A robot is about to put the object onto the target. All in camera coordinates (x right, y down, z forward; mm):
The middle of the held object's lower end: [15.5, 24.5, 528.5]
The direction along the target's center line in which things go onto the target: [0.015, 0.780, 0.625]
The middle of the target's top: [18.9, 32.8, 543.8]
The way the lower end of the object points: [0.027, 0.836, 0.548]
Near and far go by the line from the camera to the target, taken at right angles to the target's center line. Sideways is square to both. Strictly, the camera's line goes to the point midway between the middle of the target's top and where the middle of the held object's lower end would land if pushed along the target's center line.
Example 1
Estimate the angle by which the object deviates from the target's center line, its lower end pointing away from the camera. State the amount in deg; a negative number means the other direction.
-5
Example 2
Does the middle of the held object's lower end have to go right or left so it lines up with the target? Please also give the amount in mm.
right, 3.0 mm
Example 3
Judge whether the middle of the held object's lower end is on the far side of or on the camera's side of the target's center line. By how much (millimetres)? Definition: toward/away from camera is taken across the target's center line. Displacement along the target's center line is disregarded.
camera's side, 6.9 mm
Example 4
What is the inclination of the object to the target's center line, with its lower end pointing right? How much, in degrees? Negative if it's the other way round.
1
